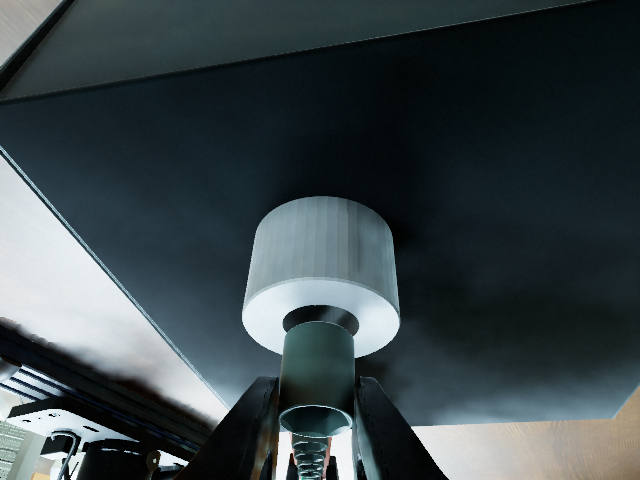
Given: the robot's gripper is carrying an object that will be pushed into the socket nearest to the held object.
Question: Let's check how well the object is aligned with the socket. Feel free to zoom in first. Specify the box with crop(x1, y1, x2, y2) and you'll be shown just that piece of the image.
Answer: crop(220, 210, 450, 440)
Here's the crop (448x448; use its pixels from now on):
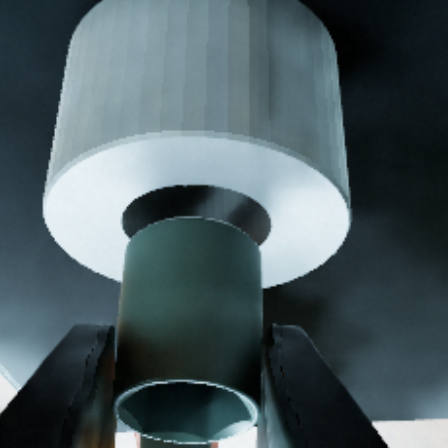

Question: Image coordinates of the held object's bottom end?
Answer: [193, 253]

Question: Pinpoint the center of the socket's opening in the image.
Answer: [196, 225]

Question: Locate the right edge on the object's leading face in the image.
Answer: [261, 256]

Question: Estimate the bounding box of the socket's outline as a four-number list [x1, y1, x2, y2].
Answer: [121, 184, 271, 262]

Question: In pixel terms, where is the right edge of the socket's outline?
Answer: [271, 228]

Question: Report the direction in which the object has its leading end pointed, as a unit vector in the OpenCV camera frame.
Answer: [0.04, -0.71, 0.71]

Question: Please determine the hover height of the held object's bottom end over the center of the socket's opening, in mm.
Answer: 4.2

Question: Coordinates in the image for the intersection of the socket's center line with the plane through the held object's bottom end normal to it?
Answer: [195, 256]

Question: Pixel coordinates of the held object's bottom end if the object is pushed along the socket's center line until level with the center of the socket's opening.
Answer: [194, 222]

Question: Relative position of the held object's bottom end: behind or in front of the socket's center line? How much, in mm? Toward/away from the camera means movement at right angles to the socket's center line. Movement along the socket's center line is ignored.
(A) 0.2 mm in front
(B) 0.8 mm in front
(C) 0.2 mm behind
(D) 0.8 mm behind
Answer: B

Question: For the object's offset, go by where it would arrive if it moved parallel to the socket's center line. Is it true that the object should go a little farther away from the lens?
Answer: Yes

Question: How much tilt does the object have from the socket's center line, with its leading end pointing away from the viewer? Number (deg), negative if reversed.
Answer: 4

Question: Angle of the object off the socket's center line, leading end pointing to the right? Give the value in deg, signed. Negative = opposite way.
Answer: 0
